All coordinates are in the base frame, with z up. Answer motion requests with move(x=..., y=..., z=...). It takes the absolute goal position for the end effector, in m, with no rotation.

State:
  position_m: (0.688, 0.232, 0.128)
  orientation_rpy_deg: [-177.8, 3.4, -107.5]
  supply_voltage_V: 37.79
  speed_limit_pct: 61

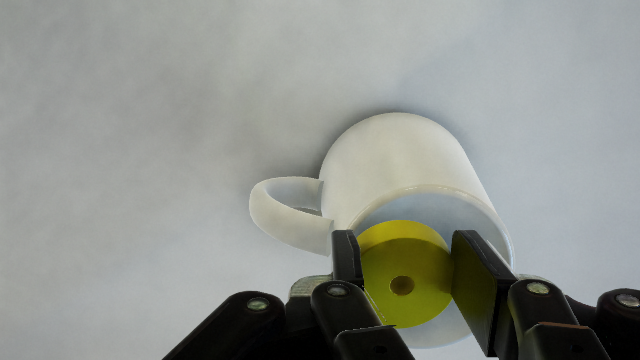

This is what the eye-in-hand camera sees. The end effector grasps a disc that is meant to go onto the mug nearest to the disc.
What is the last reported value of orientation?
[-177.8, 3.4, -107.5]
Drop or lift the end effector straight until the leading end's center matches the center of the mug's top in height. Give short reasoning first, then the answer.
Now at (0.688, 0.232, 0.128)
Move by (0.000, 0.000, -0.010)
x: 0.688 + 0.000 = 0.688
y: 0.232 + 0.000 = 0.232
z: 0.128 - 0.010 = 0.118
So: move(x=0.688, y=0.232, z=0.118)
